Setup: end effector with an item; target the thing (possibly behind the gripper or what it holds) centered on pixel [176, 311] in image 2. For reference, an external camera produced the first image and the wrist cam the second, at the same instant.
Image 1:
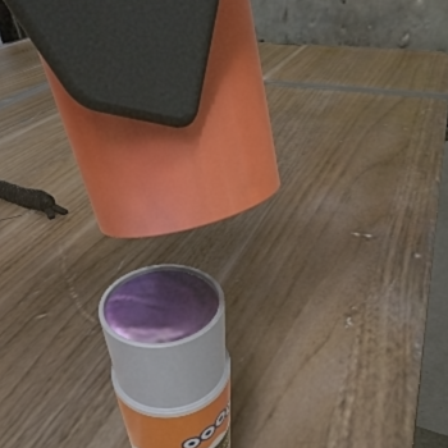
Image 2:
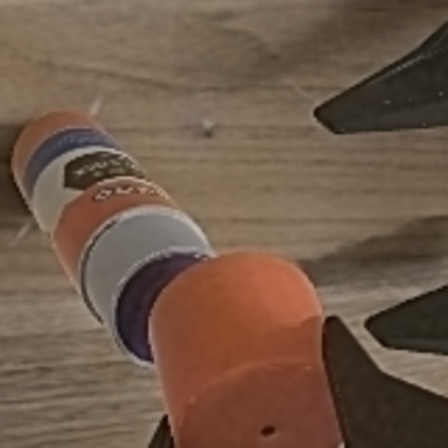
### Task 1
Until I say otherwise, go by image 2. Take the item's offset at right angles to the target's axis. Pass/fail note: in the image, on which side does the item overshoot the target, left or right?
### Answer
Right

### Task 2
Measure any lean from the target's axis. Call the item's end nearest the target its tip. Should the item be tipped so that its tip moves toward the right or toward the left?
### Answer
Its tip should move toward the left.

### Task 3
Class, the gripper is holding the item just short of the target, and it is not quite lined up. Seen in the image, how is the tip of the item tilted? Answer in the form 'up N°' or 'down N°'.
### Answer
up 16°

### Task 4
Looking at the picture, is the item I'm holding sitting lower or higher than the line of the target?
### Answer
higher

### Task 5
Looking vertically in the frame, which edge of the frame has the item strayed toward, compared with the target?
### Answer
The top edge

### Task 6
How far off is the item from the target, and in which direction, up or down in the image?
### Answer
8.4 mm up
